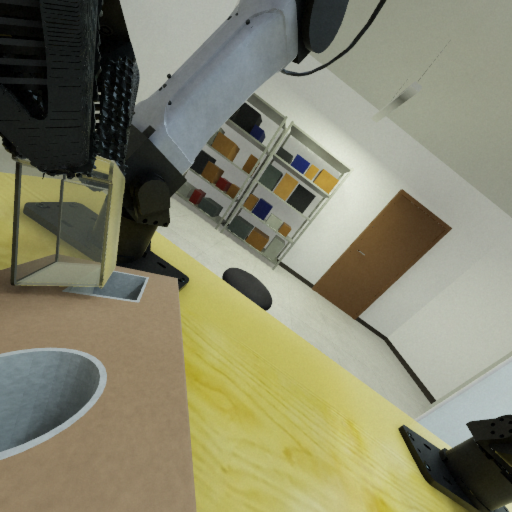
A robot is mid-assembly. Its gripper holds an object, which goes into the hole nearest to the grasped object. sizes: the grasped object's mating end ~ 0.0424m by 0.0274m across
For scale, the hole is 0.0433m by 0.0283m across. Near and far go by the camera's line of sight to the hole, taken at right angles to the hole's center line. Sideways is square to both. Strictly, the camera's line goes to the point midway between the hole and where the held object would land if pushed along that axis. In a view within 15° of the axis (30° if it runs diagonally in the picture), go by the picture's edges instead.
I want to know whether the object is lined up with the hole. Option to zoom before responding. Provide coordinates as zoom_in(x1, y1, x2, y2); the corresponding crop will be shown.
zoom_in(0, 100, 260, 360)
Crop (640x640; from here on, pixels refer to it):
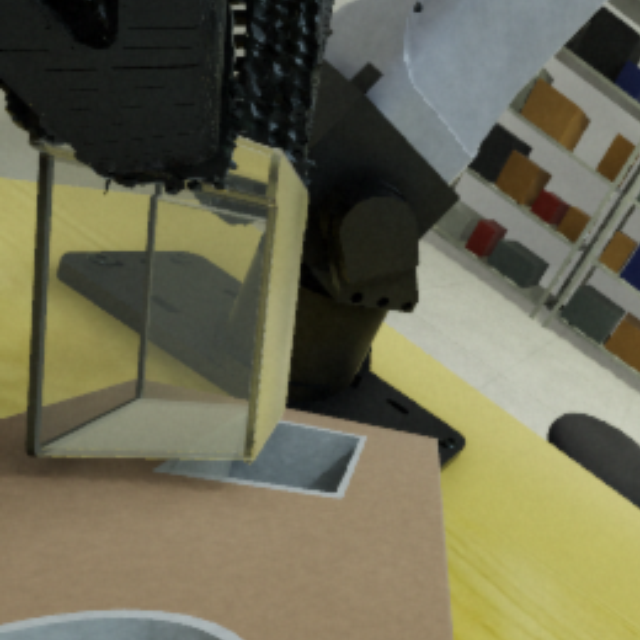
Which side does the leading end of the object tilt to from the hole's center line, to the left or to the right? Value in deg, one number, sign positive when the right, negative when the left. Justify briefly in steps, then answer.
Leading end at [187, 432]
30 mm back along its center line: [199, 284]
If it were straight, that would be at [226, 290]
The difference has a component of 27.8 px to the left
At about 6.74 px/mm, that's 27.8 / 6.74 = 4.1 mm
Its tail end leans asin(4.1 / 30) = 8° that way, so its leading end points to the right
Final answer: +8
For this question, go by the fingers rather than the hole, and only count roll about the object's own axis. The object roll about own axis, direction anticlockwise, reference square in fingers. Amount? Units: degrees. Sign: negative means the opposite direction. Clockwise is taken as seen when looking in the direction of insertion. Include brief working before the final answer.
Across its leading end, its midline runs from [91, 428] to [271, 436]
Square in the fingers, that would run from [96, 426] to [269, 438]
So it's rolled about 7° anticlockwise
Final answer: +7
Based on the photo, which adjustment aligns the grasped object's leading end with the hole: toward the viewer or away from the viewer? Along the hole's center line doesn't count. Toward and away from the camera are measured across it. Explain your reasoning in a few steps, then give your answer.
Leading end at [187, 432], hole at [285, 450]
Gap along the axis ≈ 4.7 mm
Pushed straight in, it lands at [181, 454]
Its miss has a component of 15.1 px toward the viewer
Scale that way ≈ 1.57 px/mm
Offset = 15.1 / 1.57 = 9.6 mm
Final answer: away
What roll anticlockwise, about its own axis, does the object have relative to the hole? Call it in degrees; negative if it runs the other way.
+6
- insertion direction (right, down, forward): [-0.31, 0.95, 0.05]
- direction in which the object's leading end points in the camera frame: [-0.18, 0.98, 0.11]
